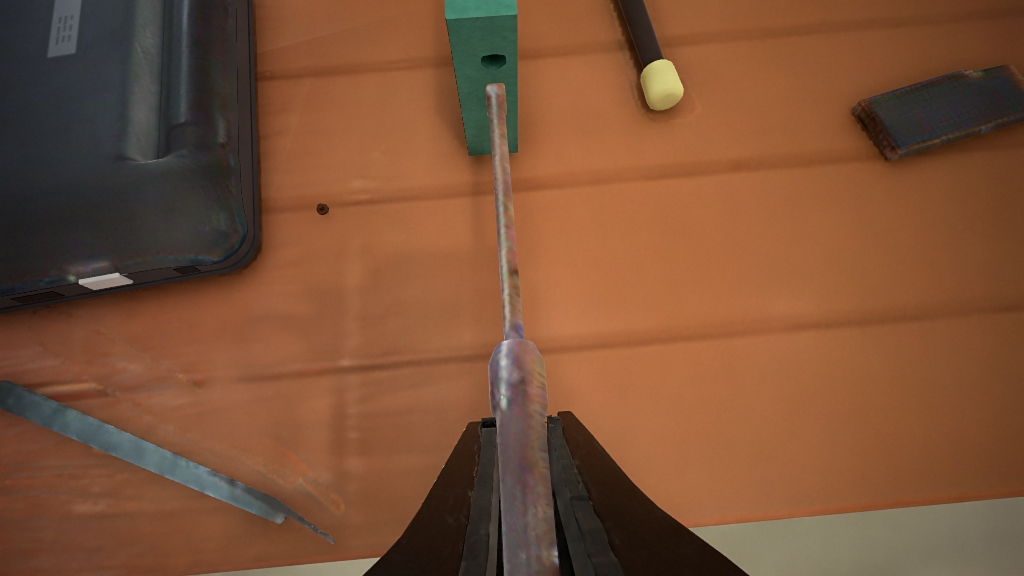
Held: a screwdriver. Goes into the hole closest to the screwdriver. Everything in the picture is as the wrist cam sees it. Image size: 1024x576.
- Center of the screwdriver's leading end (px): (495, 86)
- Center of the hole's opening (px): (493, 62)
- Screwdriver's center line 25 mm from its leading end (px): (500, 160)
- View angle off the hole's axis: 47°
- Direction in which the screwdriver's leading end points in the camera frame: [-0.07, -0.90, 0.42]
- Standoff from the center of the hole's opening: 10 mm
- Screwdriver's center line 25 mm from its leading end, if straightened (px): (501, 166)
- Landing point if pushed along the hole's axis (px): (492, 57)
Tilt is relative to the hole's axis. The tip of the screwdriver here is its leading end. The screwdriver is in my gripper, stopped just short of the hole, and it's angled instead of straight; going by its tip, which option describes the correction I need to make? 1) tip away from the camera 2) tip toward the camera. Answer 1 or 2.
2
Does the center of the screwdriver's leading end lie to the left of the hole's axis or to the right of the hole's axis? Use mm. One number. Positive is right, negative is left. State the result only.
0
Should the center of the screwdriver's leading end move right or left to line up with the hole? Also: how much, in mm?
0 mm
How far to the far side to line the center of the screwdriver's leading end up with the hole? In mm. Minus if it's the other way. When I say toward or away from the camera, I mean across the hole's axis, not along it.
2
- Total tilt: 6°
